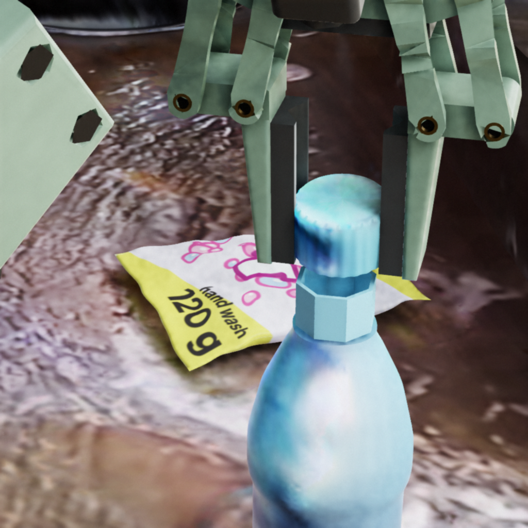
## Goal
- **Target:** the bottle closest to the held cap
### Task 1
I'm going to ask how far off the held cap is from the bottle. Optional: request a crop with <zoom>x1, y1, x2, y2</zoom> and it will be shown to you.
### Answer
<zoom>250, 140, 440, 330</zoom>
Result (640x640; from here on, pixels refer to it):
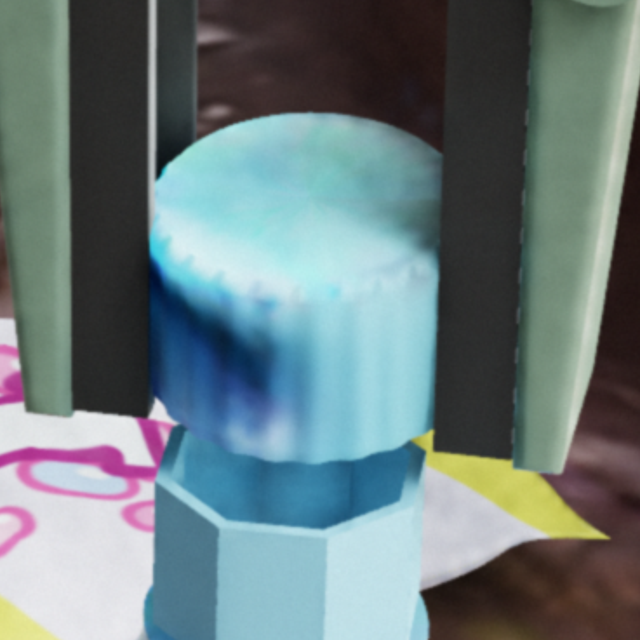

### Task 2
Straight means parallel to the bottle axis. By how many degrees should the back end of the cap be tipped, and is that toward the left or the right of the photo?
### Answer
2°, toward the right.

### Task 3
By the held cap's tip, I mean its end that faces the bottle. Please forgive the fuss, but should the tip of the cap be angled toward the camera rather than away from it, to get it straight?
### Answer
Yes

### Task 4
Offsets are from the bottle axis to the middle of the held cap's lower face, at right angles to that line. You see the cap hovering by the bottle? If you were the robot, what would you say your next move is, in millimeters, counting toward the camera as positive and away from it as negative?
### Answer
+8.2 mm

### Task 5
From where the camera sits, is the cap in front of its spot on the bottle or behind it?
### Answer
behind
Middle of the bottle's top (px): (290, 465)
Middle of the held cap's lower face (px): (309, 365)
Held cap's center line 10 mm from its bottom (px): (308, 280)
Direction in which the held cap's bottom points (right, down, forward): [0.04, 0.80, 0.60]
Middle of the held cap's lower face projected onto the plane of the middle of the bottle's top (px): (307, 422)
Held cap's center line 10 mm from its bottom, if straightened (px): (312, 274)
